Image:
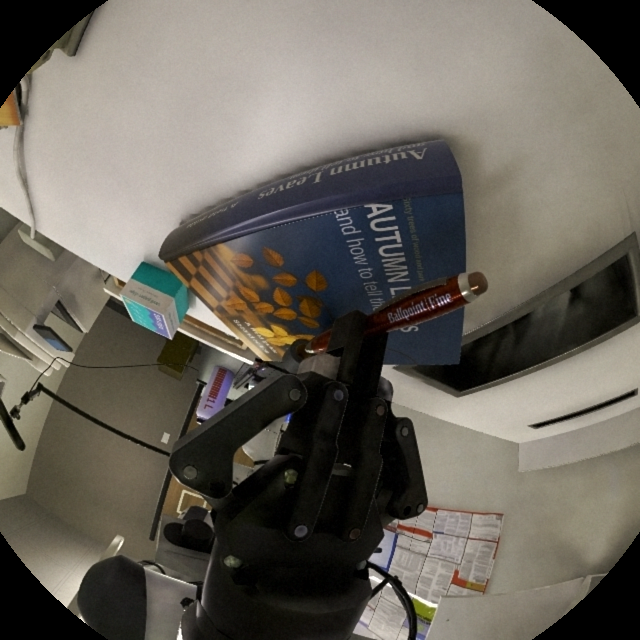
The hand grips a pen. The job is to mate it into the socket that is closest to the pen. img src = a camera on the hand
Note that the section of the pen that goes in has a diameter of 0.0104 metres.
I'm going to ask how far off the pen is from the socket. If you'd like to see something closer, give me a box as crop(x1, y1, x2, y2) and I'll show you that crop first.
crop(260, 300, 360, 400)
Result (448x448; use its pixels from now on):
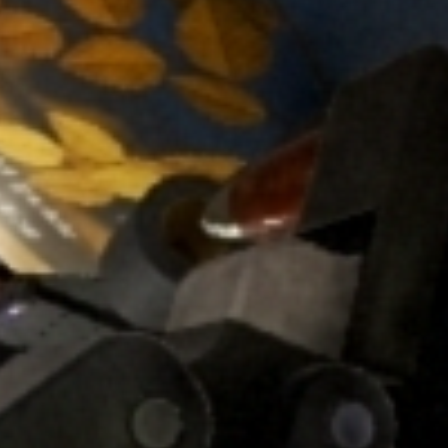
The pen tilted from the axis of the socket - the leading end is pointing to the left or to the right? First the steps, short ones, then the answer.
Leading end at x=211, y=221
20 mm back along its center line: x=271, y=199
If it were straight, that would be at x=257, y=174
The difference has a component of 15.2 px to the right
At about 6.39 px/mm, that's 15.2 / 6.39 = 2.4 mm
Its tail end leans asin(2.4 / 20) = 7° that way, so its leading end points to the left
Final answer: Left
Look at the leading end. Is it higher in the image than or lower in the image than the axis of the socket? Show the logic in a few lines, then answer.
Leading end at x=211, y=221, socket at x=197, y=230
Gap along the axis ≈ 10.5 mm
Pushed straight in, it lands at x=191, y=243
Its miss has a component of 13.4 px toward the bottom of the picture
Scale that way ≈ 5.47 px/mm
Offset = 13.4 / 5.47 = 2.4 mm
Final answer: Lower
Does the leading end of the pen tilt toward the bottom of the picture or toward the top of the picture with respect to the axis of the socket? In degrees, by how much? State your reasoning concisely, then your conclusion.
Leading end at x=211, y=221
20 mm back along its center line: x=271, y=199
If it were straight, that would be at x=257, y=174
The difference has a component of 21.5 px toward the bottom of the picture
At about 6.21 px/mm, that's 21.5 / 6.21 = 3.5 mm
Its tail end leans asin(3.5 / 20) = 10° that way, so its leading end points toward the top of the picture
Final answer: Up, 10°
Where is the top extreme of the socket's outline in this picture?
x=198, y=198
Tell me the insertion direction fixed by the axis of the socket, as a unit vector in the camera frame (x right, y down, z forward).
[-0.38, 0.44, 0.81]
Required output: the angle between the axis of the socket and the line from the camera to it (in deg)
28°
